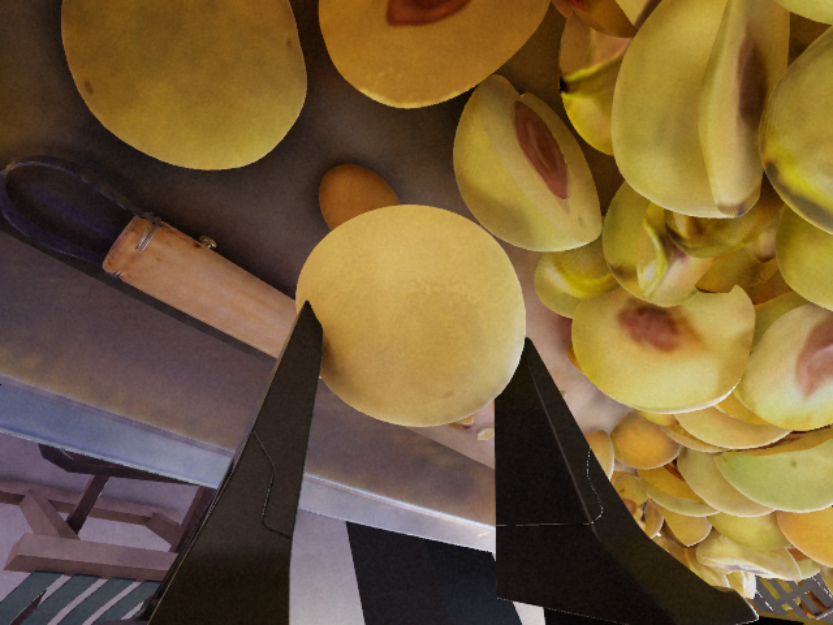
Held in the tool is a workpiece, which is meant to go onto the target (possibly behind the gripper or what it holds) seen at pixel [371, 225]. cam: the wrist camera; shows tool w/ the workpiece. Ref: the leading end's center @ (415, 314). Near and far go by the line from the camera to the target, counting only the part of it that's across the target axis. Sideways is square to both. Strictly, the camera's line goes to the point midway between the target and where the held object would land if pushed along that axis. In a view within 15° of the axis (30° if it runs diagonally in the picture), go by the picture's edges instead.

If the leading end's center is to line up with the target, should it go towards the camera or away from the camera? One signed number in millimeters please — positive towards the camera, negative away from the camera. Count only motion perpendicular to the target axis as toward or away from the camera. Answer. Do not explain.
2

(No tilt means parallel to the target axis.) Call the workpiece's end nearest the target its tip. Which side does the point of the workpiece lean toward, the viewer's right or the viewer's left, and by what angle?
The viewer's right, 4°

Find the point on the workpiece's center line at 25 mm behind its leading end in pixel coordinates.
(438, 376)

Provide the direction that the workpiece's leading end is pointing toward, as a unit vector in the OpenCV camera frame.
[-0.22, -0.60, 0.77]

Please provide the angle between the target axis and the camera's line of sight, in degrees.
28°

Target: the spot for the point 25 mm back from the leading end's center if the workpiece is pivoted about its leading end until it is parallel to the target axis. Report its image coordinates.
(446, 374)

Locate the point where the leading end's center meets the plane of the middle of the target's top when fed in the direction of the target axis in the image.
(373, 231)
